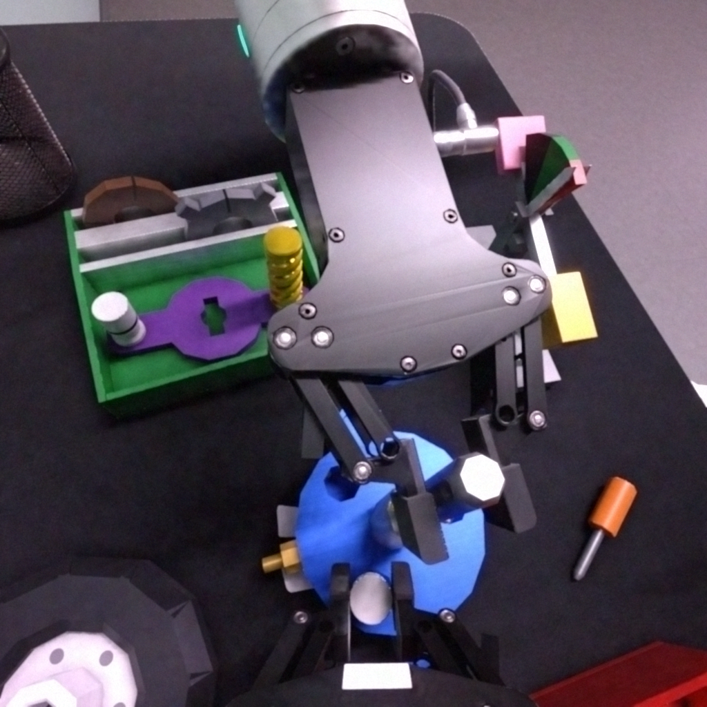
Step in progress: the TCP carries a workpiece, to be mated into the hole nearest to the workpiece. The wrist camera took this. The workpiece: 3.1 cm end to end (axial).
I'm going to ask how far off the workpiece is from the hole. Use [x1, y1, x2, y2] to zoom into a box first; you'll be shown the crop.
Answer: [330, 550, 430, 650]
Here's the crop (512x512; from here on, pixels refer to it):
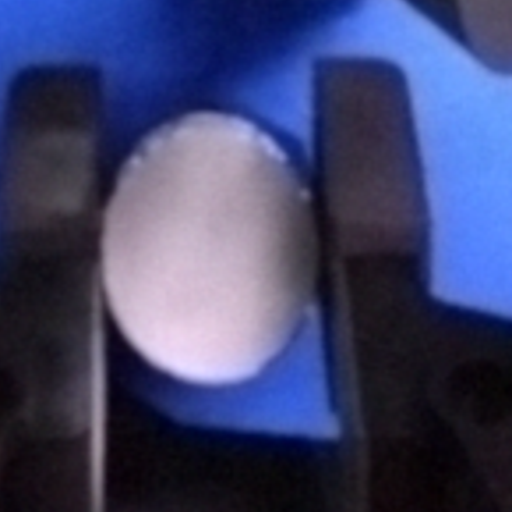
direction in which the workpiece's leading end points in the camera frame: [0.03, 0.42, 0.91]
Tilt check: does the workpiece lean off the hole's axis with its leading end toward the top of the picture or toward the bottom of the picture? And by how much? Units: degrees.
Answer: 2 degrees up
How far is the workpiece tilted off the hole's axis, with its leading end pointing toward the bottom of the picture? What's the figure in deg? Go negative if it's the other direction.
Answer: -2
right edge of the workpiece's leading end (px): [302, 221]
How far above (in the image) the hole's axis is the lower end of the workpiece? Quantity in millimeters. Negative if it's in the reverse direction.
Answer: 0
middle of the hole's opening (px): [223, 215]
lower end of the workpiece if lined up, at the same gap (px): [228, 217]
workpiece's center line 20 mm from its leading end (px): [208, 240]
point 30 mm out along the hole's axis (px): [276, 232]
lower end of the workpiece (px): [206, 221]
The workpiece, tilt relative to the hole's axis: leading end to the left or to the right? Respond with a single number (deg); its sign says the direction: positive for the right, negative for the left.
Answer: +7
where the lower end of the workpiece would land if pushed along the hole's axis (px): [202, 219]
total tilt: 8 degrees
